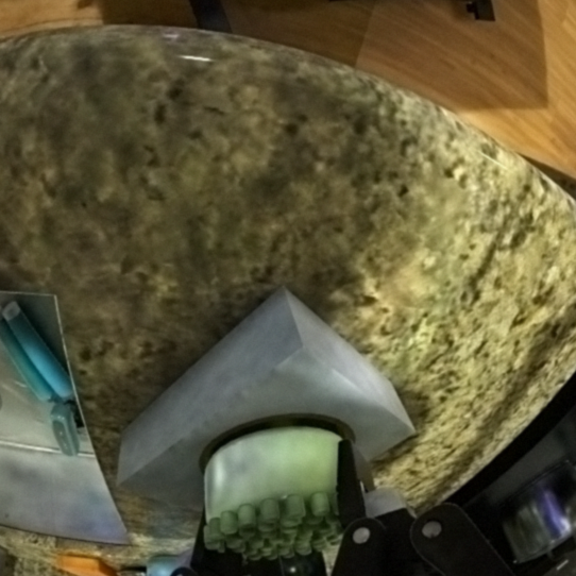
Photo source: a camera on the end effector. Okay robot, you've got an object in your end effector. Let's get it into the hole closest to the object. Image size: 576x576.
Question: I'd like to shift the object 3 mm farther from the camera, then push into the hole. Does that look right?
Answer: Yes. It's already straight, so go ahead.
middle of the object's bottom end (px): (278, 463)
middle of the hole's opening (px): (279, 460)
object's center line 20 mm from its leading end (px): (285, 506)
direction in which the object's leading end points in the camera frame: [-0.15, -0.64, 0.76]
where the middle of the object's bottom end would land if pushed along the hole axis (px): (277, 458)
